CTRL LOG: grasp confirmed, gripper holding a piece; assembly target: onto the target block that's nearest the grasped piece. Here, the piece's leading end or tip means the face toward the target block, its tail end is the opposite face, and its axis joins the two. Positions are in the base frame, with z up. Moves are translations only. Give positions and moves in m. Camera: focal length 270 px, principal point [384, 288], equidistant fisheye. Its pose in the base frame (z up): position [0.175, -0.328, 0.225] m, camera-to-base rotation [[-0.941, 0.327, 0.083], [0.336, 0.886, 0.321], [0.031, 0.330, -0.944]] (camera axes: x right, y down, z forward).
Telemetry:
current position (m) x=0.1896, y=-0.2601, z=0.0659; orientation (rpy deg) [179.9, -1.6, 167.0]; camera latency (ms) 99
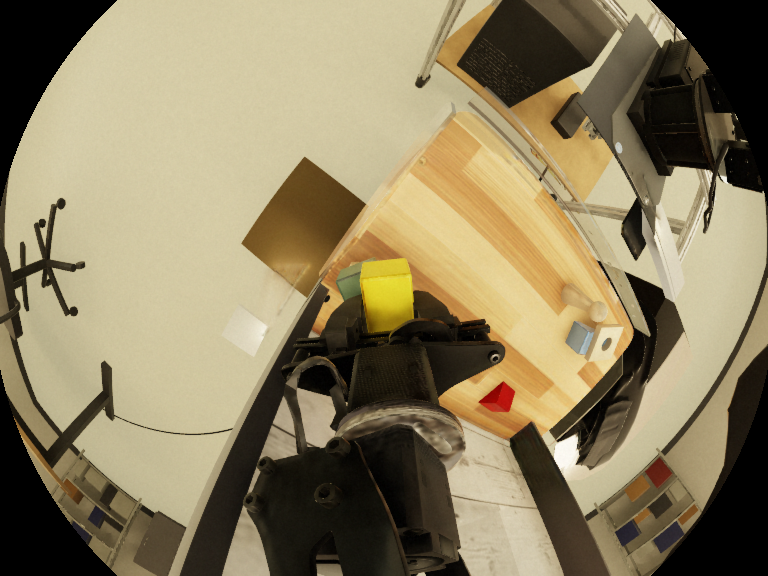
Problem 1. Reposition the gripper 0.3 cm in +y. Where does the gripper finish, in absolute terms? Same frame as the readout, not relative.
x=0.1896, y=-0.2571, z=0.0659
